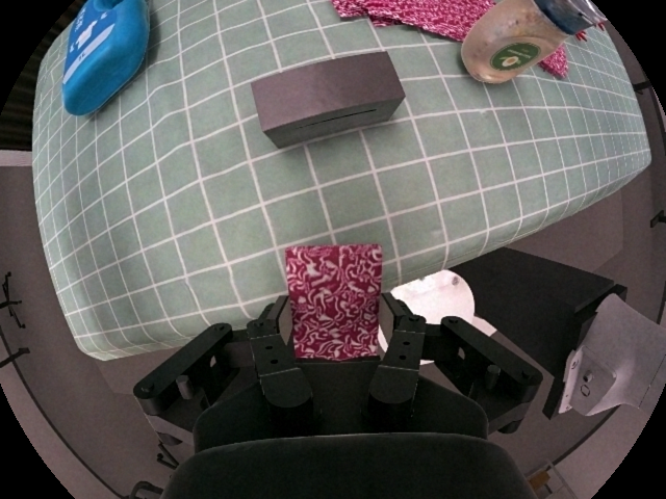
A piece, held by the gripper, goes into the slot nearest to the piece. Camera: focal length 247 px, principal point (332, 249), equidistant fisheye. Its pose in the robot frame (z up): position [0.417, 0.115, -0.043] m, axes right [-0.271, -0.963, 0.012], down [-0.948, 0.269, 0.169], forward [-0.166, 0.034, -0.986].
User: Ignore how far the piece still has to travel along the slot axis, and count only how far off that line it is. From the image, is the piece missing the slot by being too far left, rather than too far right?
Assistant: Yes
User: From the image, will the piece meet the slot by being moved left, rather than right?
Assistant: No
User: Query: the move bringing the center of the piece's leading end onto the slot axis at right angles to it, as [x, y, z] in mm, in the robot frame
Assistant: [0.0, -24.9, -27.0]
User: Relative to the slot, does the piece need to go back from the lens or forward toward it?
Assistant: Back from the lens, 28.4 mm.
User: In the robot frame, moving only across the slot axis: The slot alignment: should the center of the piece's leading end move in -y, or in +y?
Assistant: -y
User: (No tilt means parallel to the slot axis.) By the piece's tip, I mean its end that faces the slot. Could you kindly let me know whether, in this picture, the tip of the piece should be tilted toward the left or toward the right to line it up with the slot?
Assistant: The tip should be tilted toward the left.
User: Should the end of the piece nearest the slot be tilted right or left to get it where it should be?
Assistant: left
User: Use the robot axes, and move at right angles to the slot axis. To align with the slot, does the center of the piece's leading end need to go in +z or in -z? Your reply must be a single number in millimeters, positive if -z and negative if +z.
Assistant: 27.0
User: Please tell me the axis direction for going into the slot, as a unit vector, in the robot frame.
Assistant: [1.00, 0.00, 0.00]
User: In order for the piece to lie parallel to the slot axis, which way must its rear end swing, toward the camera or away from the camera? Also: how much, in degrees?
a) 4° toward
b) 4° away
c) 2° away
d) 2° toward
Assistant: a
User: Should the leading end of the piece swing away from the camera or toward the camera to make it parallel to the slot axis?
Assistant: Away
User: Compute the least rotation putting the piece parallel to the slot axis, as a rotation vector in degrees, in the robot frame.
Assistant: [0, 5, 14]
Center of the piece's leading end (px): (333, 245)
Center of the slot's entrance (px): (336, 118)
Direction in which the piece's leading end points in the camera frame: [-0.03, -0.97, -0.25]
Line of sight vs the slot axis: 70°
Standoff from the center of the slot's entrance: 80.4 mm
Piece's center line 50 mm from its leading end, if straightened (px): (355, 321)
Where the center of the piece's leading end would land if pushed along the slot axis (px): (296, 113)
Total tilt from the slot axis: 15°
